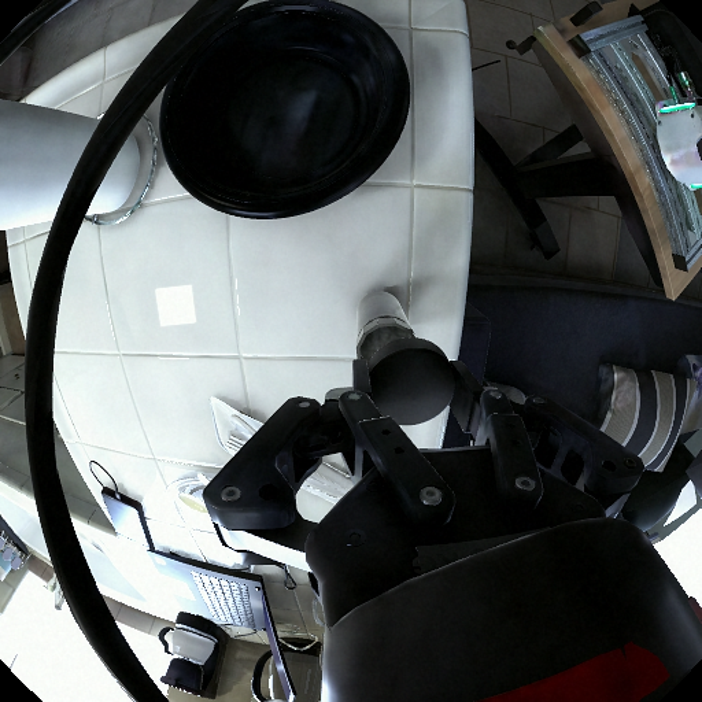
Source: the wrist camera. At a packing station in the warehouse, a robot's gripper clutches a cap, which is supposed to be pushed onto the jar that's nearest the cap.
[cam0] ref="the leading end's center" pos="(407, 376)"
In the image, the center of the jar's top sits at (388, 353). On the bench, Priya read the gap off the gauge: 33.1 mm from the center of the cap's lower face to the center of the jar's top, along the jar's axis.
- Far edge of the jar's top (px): (395, 380)
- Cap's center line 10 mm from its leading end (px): (411, 387)
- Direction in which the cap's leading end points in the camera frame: [0.00, -0.46, 0.89]
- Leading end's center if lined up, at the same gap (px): (394, 379)
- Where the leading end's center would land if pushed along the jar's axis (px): (400, 351)
